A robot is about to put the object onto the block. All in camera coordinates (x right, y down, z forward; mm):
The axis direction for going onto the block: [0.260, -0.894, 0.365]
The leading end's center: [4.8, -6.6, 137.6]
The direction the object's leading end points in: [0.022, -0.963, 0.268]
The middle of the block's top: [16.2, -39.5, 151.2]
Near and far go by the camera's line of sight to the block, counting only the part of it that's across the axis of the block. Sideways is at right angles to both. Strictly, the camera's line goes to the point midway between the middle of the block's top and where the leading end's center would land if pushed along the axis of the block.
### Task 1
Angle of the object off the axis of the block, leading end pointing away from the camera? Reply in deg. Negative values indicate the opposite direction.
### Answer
-6

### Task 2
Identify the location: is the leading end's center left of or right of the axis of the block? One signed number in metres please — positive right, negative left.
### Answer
-0.0017

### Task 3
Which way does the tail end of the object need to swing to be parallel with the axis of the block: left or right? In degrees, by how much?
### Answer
left, 14°
